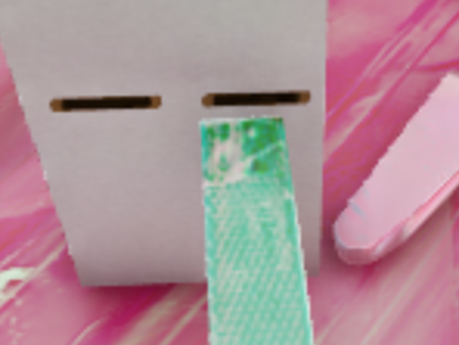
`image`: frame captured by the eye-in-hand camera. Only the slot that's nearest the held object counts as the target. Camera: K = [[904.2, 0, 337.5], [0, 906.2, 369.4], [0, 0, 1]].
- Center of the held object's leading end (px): (241, 120)
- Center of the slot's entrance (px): (256, 99)
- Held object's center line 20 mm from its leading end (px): (245, 194)
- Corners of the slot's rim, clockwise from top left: (211, 94), (300, 92), (300, 103), (212, 105)
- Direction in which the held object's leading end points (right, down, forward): [-0.09, -0.81, 0.59]
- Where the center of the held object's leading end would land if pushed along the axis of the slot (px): (240, 75)
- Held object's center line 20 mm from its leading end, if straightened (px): (245, 200)

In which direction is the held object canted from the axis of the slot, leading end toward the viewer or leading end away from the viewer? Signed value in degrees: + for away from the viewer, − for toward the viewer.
4

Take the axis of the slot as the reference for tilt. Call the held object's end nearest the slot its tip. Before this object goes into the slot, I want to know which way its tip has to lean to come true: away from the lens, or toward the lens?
Toward the lens

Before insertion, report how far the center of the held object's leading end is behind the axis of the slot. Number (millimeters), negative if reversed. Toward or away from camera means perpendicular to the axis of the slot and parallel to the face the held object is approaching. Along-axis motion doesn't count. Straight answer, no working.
-5.9

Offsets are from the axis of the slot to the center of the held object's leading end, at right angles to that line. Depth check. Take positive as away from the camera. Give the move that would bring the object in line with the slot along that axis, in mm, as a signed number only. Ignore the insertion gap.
+5.9

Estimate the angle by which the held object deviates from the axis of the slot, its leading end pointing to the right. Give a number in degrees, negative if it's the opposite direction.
0
